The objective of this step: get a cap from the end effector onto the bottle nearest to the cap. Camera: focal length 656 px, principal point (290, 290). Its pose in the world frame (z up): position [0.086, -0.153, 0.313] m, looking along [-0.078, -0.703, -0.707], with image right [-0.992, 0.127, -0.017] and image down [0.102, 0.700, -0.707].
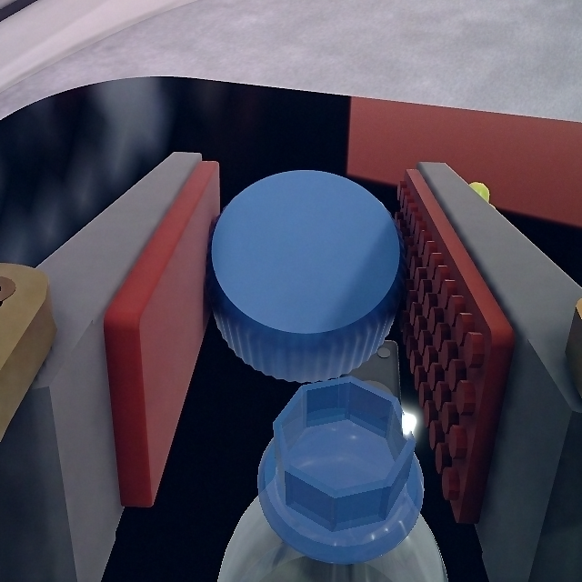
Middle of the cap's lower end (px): (304, 295)
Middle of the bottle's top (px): (343, 432)
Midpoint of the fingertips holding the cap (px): (306, 231)
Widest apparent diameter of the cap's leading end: 183 px
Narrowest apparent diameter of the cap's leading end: 165 px
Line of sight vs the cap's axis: 26.0 degrees
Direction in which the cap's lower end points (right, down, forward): [0.01, 0.44, 0.90]
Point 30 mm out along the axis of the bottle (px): (351, 316)
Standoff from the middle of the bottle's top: 21.7 mm
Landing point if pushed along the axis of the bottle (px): (304, 376)

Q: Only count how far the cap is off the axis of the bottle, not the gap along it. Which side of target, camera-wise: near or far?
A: Far.

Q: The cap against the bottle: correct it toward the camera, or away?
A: toward the camera

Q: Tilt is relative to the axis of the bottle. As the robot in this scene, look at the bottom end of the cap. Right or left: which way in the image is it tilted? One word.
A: left

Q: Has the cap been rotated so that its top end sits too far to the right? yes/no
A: yes

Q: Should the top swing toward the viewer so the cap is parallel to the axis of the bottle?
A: No

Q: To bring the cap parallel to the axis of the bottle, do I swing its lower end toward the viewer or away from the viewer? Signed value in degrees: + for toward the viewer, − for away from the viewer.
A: +18.6

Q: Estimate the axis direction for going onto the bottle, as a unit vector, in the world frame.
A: [0.00, 0.00, -1.00]

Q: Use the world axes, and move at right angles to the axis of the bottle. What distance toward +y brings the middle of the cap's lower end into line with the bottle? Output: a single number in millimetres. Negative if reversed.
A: +13.2

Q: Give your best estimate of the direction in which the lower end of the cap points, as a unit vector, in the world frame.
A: [-0.03, -0.32, -0.95]

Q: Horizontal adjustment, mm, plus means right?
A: 7.4 mm

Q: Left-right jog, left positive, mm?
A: -7.4 mm
